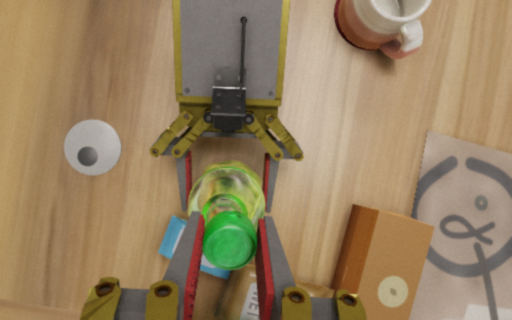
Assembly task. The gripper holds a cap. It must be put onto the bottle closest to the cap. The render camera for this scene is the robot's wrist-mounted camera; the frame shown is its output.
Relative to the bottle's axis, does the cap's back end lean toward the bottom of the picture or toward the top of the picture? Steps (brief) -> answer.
Leading end at (230, 231)
10 mm back along its center line: (229, 241)
If it were straight, that would be at (229, 236)
The difference has a component of 5.6 px toward the bottom of the picture
At about 1.81 px/mm, that's 5.6 / 1.81 = 3.1 mm
Its back end leans asin(3.1 / 10) = 18° that way, so its leading end points toward the top of the picture
Answer: down
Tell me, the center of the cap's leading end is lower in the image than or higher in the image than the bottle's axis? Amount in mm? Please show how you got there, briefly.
Leading end at (230, 231), bottle at (223, 220)
Gap along the axis ≈ 26.1 mm
Pushed straight on, it lands at (231, 221)
Its miss has a component of 1.2 px toward the bottom of the picture
Scale that way ≈ 1.52 px/mm
Offset = 1.2 / 1.52 = 0.8 mm
Answer: 0.8 mm lower
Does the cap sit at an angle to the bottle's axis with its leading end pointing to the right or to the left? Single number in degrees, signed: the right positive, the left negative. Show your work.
Leading end at (230, 231)
10 mm back along its center line: (229, 241)
If it were straight, that would be at (229, 236)
The difference has a component of 0.2 px to the right
At about 1.83 px/mm, that's 0.2 / 1.83 = 0.1 mm
Its back end leans asin(0.1 / 10) = 1° that way, so its leading end points to the left
Answer: -1
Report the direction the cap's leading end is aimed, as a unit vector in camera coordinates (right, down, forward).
[-0.06, -0.34, 0.94]
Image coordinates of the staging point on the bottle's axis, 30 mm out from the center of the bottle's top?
(221, 232)
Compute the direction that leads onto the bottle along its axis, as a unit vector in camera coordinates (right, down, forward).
[-0.05, -0.03, 1.00]
